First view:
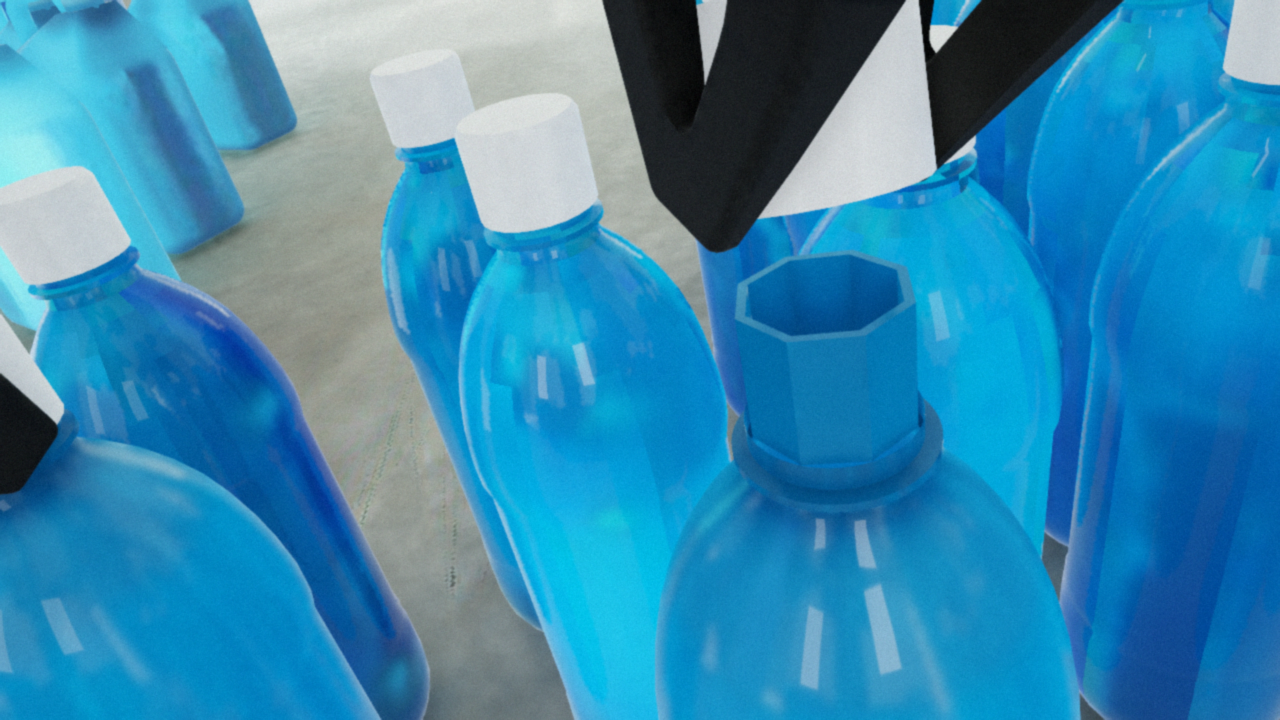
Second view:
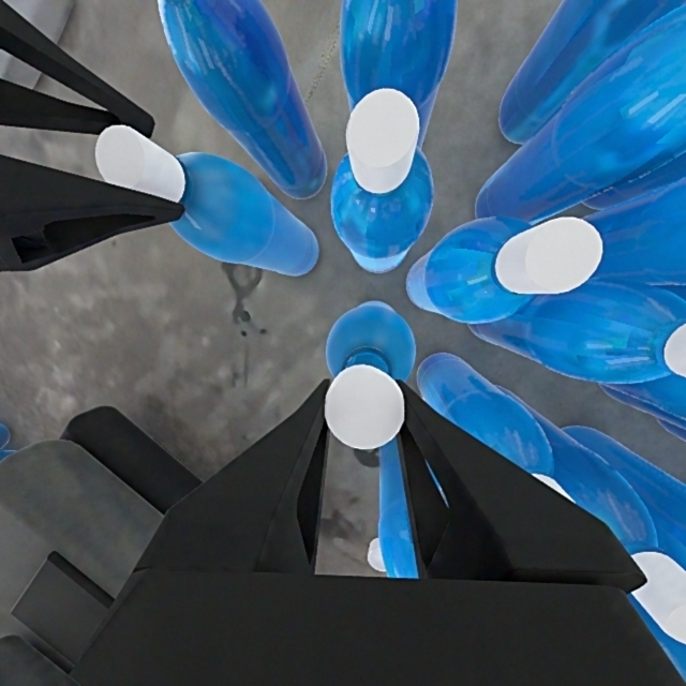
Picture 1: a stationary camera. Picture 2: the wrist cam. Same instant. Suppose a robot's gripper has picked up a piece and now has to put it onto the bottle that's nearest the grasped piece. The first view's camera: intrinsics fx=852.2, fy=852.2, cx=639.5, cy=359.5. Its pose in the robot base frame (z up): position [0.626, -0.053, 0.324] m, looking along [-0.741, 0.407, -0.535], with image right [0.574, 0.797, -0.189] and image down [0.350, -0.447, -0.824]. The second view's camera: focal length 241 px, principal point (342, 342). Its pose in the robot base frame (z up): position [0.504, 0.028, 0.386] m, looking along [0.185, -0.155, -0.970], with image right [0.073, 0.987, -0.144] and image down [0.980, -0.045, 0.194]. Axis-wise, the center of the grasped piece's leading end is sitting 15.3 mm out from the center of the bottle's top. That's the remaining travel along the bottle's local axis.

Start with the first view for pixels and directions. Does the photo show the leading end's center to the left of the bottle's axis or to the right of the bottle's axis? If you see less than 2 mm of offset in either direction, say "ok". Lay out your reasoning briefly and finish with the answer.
Leading end at (810, 190), bottle at (821, 292)
Gap along the axis ≈ 15.3 mm
Pushed straight on, it lands at (819, 293)
Its miss has a component of 2.8 px to the left
Scale that way ≈ 7.43 px/mm
Offset = 2.8 / 7.43 = 0.4 mm
Answer: ok
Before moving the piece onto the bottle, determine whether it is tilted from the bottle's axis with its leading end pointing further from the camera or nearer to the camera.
Nearer
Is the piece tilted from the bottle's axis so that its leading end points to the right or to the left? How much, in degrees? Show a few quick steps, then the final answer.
Leading end at (810, 190)
10 mm back along its center line: (798, 110)
If it were straight, that would be at (803, 113)
The difference has a component of 5.2 px to the left
At about 8.3 px/mm, that's 5.2 / 8.3 = 0.6 mm
Its rear end leans asin(0.6 / 10) = 3° that way, so its leading end points to the right
Answer: Right, 3 deg
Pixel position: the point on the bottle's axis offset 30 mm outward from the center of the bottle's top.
(803, 74)
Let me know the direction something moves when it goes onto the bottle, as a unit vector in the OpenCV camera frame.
[0.19, 0.82, 0.53]
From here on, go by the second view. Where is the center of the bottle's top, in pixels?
(364, 385)
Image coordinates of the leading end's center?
(361, 397)
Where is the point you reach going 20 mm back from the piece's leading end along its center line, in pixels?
(364, 406)
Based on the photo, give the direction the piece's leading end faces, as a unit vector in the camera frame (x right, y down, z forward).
[0.03, 0.04, 1.00]
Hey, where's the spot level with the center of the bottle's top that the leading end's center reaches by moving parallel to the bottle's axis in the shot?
(363, 385)
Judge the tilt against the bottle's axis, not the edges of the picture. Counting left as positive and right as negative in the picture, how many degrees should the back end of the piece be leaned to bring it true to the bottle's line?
4°
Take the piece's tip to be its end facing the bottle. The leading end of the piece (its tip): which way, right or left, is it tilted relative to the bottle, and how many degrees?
Left, 4°
